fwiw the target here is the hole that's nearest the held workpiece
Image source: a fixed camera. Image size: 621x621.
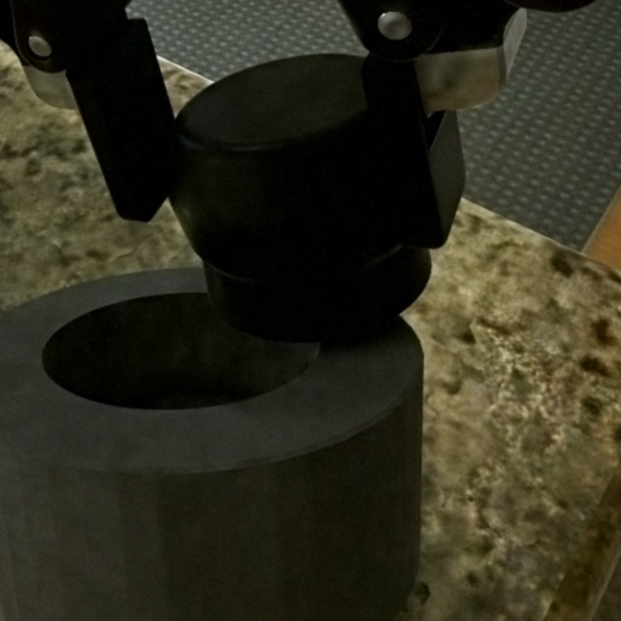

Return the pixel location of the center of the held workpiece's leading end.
[315, 273]
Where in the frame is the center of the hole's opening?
[178, 342]
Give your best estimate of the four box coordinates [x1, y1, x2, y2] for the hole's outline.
[42, 292, 320, 409]
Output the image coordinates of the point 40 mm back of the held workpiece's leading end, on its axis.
[283, 107]
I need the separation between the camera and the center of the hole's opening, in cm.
17.7 cm
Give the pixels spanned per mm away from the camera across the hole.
2.0
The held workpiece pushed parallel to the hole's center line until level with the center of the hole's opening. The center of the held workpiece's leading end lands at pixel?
[316, 305]
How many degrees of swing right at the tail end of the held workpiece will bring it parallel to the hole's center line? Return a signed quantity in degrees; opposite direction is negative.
+8.8
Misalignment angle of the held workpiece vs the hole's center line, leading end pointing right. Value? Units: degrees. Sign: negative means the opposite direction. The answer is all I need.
+8.8
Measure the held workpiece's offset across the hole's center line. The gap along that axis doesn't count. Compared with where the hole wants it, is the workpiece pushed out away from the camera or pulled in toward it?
Pushed out
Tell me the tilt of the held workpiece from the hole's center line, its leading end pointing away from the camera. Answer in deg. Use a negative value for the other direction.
+14.6
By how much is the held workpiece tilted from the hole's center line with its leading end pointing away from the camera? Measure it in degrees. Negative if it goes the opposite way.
+14.6
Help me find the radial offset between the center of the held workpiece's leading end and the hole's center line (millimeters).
34.3 mm
